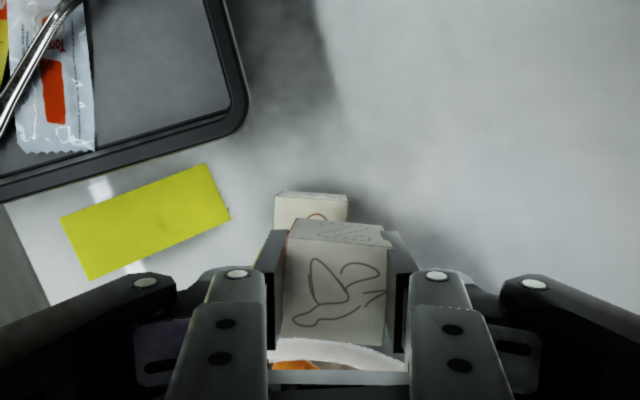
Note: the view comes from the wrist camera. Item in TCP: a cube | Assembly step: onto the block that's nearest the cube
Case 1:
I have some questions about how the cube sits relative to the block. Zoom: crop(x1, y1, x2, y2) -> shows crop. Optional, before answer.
crop(220, 120, 450, 350)
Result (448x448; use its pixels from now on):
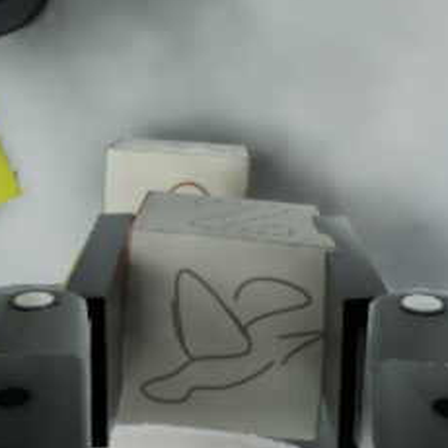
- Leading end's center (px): [225, 277]
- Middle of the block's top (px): [173, 223]
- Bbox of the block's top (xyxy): [96, 146, 252, 298]
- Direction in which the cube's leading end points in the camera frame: [0.04, -0.14, 0.99]
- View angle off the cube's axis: 17°

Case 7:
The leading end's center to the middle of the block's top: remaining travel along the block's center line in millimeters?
Hard to tell when looking along the axis: roughly 7 to 25 mm. A look from the side would help.
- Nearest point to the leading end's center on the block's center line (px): [165, 245]
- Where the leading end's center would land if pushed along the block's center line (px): [225, 250]

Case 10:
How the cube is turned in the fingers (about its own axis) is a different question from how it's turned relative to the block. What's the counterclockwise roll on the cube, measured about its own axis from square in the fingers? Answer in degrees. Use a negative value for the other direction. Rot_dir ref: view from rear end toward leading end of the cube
-5

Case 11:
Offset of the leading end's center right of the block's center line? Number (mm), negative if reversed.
11

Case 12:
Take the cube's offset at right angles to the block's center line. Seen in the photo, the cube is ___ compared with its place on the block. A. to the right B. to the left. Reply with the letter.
A

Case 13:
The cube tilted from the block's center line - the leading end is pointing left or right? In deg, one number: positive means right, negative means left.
0

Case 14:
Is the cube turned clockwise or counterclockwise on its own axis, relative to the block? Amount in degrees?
1° clockwise

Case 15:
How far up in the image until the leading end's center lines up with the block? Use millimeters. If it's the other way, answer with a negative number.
6

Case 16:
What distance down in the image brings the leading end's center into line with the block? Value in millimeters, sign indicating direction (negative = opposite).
-6

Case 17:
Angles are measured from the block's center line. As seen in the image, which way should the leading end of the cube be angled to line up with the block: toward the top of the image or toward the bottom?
bottom

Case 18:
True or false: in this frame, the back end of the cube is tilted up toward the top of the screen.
False
